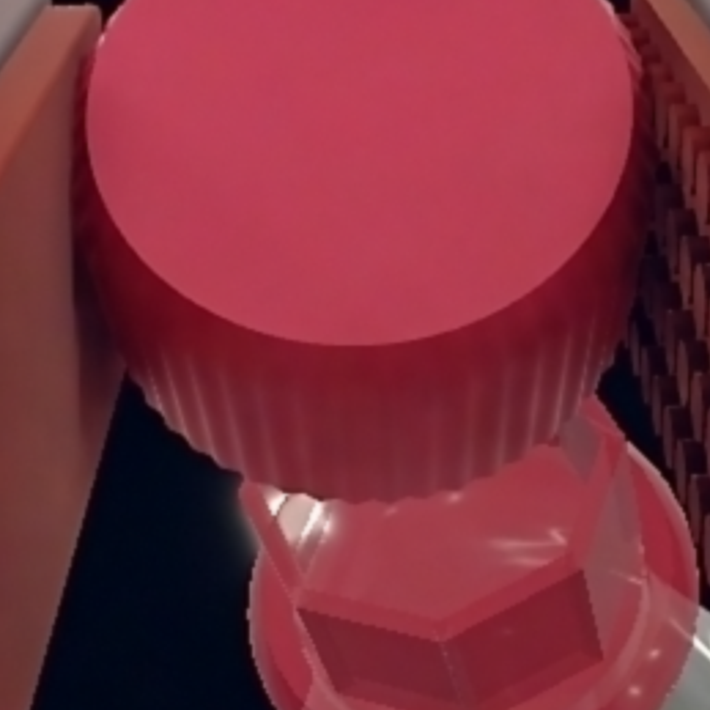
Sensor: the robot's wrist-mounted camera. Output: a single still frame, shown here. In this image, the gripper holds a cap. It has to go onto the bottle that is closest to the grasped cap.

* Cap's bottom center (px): [367, 254]
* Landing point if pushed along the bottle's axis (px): [426, 435]
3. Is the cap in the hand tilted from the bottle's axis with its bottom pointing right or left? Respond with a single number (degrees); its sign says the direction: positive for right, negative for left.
-7
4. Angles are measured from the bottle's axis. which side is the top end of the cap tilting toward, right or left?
right
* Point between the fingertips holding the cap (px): [363, 180]
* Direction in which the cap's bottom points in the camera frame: [0.05, 0.45, 0.89]
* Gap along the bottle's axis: 19.0 mm
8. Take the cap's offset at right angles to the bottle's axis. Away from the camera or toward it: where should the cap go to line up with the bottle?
Toward it
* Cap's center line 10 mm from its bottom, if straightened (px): [330, 138]
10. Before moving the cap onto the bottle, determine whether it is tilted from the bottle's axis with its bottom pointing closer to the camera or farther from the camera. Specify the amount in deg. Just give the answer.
12° farther
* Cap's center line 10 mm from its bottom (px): [361, 163]
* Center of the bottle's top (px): [428, 465]
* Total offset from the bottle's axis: 2.3 mm
